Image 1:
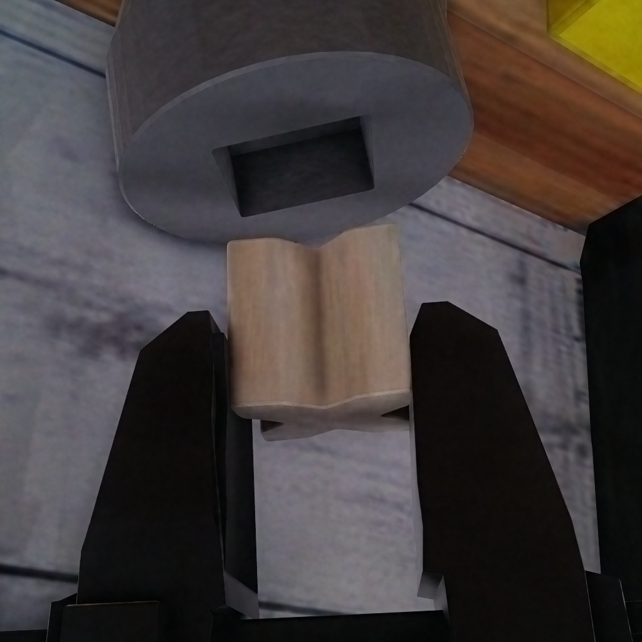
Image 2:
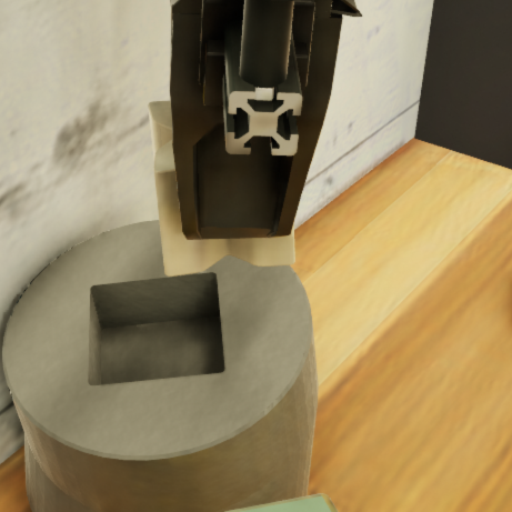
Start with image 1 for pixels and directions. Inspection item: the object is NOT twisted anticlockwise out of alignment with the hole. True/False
False
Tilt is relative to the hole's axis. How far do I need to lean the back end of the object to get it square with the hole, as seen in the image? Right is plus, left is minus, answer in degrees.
8°
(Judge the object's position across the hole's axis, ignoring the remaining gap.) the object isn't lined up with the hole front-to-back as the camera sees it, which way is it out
forward, toward the camera
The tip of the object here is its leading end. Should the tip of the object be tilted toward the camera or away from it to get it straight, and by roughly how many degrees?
Toward the camera, 3°
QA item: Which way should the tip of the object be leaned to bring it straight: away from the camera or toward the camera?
The tip should be leaned 3° toward the camera.
